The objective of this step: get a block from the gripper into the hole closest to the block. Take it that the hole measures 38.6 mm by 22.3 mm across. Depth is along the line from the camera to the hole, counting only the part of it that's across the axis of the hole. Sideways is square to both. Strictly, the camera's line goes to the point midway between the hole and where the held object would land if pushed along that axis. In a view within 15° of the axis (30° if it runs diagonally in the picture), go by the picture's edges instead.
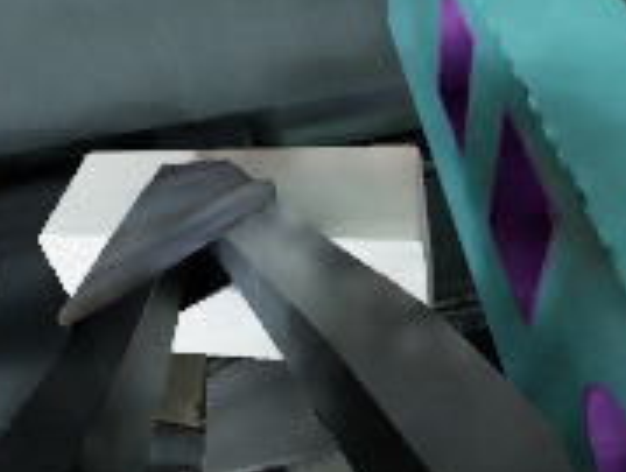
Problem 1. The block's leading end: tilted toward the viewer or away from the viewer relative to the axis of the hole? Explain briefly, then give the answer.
If it were straight, the block would be seen about 82° from end-on
It's seen about 90° from end-on
Its rear end leans 90 - 82 = 8° away from the viewer, so its leading end points toward the viewer
Answer: toward
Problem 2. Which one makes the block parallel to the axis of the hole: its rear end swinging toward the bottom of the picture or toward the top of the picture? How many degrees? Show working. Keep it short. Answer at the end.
Leading end at [431, 259]
50 mm back along its center line: [182, 250]
If it were straight, that would be at [170, 298]
The difference has a component of 46.1 px toward the top of the picture
At about 5.44 px/mm, that's 46.1 / 5.44 = 8.5 mm
Its rear end leans asin(8.5 / 50) = 10° that way, so its leading end points toward the bottom of the picture
Answer: down, 10°
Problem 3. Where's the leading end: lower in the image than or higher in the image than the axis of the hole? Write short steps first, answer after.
Leading end at [431, 259], hole at [516, 220]
Gap along the axis ≈ 17.5 mm
Pushed straight in, it lands at [523, 246]
Its miss has a component of 26.6 px toward the bottom of the picture
Scale that way ≈ 5.71 px/mm
Offset = 26.6 / 5.71 = 4.7 mm
Answer: lower
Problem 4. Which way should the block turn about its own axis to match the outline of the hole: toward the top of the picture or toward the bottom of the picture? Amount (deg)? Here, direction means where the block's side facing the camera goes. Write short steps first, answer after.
Across its leading end, its midline runs from [429, 214] to [434, 313]
Matched to the hole, that would run from [429, 209] to [434, 318]
So it's rolled about 8° toward the top of the picture
Answer: down, 8°
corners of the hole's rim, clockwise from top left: [505, 110], [556, 216], [526, 323], [488, 223]
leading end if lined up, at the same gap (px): [426, 234]
